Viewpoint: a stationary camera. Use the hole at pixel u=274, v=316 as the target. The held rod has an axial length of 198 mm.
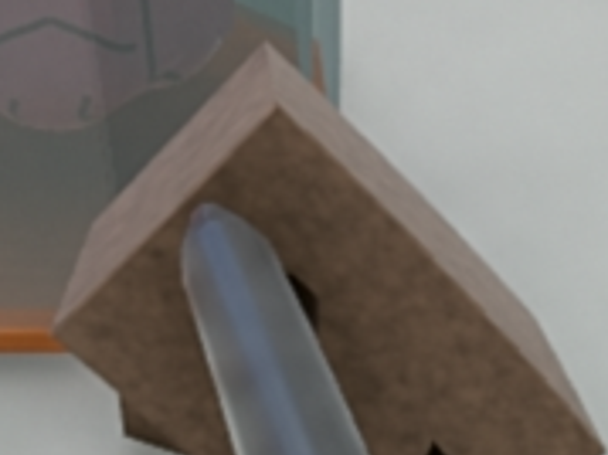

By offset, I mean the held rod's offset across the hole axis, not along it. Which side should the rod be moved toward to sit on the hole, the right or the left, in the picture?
right
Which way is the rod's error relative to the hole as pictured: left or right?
Left
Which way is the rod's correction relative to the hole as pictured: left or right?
Right
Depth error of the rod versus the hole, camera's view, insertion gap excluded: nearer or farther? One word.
nearer
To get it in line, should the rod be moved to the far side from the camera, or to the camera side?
To the far side from the camera, 8.3 mm.
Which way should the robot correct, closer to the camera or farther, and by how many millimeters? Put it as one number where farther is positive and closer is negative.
+8.3 mm
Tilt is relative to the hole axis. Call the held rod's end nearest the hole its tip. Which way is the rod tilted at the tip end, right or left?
Left
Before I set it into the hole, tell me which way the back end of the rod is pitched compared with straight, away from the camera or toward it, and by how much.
Away from the camera by 8°
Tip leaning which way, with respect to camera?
Toward the camera.
